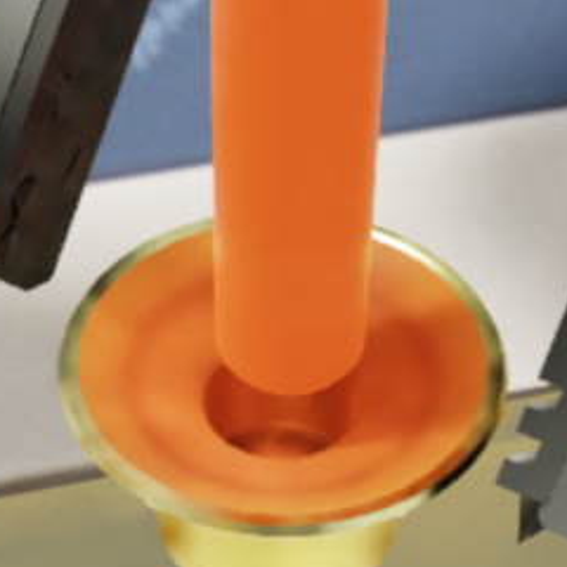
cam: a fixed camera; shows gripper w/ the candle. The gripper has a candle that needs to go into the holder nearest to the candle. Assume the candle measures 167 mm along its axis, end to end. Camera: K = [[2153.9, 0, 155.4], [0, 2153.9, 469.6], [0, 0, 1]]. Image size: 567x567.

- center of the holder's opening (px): (281, 356)
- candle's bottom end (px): (290, 342)
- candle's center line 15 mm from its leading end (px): (293, 209)
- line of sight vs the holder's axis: 45°
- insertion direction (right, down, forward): [0.02, 0.66, 0.75]
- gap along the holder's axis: 1 mm
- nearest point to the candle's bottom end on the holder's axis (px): (282, 344)
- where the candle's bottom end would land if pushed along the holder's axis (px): (289, 355)
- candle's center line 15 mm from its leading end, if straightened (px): (295, 196)
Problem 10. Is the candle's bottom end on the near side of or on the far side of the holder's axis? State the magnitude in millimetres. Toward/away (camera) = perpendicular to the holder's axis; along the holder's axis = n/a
0 mm
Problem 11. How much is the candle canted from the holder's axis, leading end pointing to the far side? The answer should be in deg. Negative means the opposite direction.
+5
